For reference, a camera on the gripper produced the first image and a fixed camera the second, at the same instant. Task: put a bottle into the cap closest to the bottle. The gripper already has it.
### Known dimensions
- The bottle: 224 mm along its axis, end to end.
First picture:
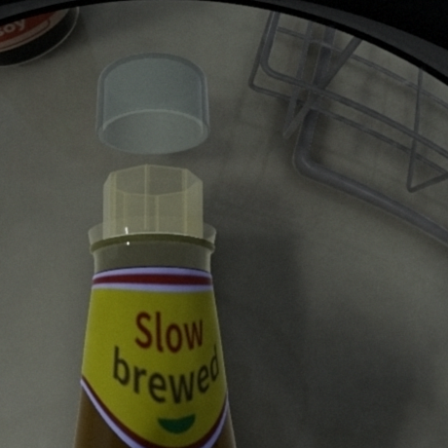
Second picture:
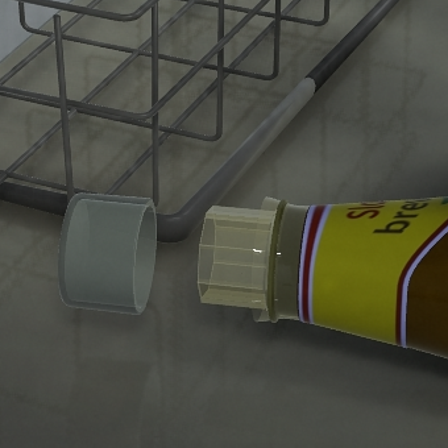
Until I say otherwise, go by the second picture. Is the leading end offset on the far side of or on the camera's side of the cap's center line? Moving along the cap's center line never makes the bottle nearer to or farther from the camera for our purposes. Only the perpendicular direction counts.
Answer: camera's side
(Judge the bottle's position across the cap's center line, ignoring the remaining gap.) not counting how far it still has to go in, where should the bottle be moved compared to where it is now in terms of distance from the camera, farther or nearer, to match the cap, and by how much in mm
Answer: farther, 2 mm
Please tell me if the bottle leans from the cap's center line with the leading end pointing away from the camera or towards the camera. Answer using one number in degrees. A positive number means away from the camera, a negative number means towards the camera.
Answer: 1
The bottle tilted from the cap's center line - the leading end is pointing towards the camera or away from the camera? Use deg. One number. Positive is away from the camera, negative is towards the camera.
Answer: 1
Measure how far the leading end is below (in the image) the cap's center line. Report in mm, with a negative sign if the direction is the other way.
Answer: -2
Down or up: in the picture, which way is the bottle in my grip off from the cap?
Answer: up
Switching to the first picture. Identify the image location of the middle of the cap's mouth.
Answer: (152, 134)
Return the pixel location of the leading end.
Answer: (152, 182)
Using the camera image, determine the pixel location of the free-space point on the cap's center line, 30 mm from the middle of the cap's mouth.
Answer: (153, 227)
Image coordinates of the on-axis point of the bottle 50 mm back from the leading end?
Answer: (153, 360)
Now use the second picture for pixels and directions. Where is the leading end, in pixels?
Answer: (206, 253)
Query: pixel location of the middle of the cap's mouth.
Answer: (145, 256)
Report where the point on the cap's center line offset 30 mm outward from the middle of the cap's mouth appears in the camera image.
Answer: (254, 267)
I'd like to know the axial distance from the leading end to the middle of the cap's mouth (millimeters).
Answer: 17 mm
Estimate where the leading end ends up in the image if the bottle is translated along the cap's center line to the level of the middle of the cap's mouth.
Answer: (144, 247)
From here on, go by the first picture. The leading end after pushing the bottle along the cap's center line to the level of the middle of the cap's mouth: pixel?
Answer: (151, 129)
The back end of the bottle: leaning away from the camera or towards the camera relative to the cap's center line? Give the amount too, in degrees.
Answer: towards, 1°
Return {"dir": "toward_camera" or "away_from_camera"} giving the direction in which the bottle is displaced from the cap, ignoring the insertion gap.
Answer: {"dir": "toward_camera"}
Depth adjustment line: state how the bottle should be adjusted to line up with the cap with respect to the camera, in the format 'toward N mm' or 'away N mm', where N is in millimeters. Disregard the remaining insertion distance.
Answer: away 3 mm
